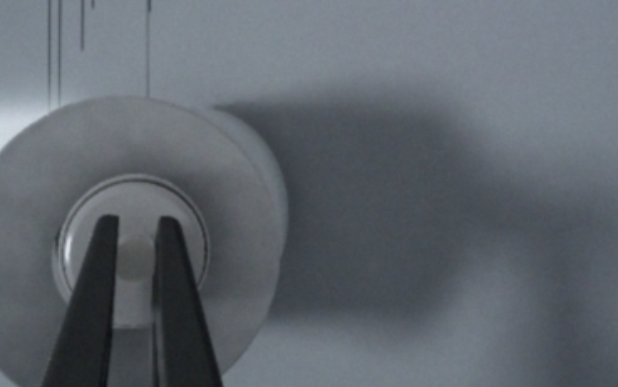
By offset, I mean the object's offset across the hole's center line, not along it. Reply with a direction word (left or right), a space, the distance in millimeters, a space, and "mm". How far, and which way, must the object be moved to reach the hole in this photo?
left 1.8 mm
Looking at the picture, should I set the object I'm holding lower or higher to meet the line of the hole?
lower
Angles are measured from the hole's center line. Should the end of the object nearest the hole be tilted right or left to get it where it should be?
left
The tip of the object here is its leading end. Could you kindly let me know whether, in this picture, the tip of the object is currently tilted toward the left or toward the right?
The tip is tilted toward the right.
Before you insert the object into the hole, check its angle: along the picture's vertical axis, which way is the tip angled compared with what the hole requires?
Down
